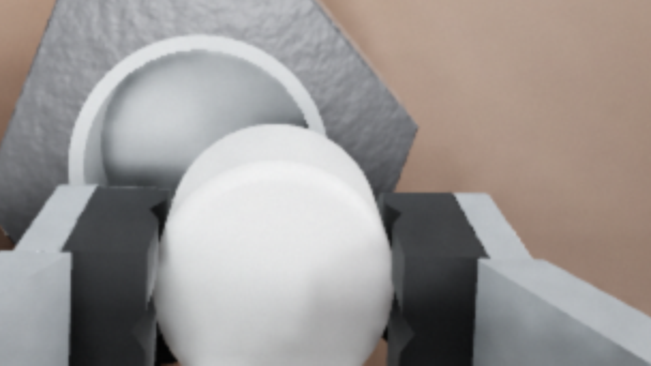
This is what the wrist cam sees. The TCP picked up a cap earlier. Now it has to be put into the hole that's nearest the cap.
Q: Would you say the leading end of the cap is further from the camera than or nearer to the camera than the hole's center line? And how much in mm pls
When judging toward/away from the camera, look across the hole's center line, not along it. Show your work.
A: Leading end at (274, 226), hole at (199, 165)
Gap along the axis ≈ 1.0 mm
Pushed straight in, it lands at (274, 222)
Its miss has a component of 45.1 px further from the camera
Scale that way ≈ 6.97 px/mm
Offset = 45.1 / 6.97 = 6.5 mm
Answer: further, 6.5 mm
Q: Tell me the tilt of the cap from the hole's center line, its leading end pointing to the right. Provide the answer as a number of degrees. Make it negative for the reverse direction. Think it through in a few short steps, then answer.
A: Leading end at (274, 226)
10 mm back along its center line: (274, 267)
If it were straight, that would be at (272, 266)
The difference has a component of 1.3 px to the right
At about 7.91 px/mm, that's 1.3 / 7.91 = 0.2 mm
Its tail end leans asin(0.2 / 10) = 1° that way, so its leading end points to the left
Answer: -1
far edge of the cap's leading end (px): (257, 328)
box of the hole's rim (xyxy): [83, 50, 314, 281]
